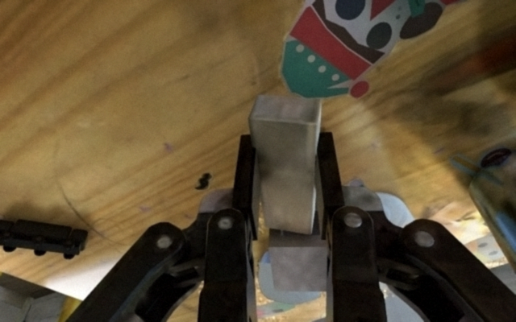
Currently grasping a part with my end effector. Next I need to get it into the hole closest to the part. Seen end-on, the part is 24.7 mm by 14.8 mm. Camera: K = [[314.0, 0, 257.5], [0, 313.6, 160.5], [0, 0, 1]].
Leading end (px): (290, 219)
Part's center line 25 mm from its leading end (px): (288, 191)
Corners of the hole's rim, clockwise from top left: (281, 211), (327, 210), (330, 235), (280, 235)
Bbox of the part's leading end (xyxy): [264, 204, 314, 235]
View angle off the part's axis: 32 degrees
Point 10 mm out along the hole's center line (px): (304, 211)
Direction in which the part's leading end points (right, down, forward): [0.10, 0.67, 0.74]
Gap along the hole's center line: 4 mm
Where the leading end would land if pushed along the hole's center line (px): (290, 223)

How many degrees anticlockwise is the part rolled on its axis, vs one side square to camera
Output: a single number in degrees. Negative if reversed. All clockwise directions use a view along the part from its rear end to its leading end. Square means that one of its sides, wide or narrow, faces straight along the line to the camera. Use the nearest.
-12

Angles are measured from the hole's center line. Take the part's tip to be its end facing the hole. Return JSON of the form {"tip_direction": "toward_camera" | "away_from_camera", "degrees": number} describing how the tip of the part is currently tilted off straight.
{"tip_direction": "away_from_camera", "degrees": 4}

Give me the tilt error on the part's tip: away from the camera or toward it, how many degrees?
Away from the camera, 4°

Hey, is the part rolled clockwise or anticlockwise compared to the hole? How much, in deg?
11 degrees clockwise

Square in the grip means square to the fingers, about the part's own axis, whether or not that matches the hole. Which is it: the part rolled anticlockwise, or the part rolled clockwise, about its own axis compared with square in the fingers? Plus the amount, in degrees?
11 degrees clockwise

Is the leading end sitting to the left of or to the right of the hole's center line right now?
Left

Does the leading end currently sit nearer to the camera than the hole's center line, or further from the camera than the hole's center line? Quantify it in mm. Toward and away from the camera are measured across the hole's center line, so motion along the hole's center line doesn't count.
1 mm nearer
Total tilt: 4 degrees
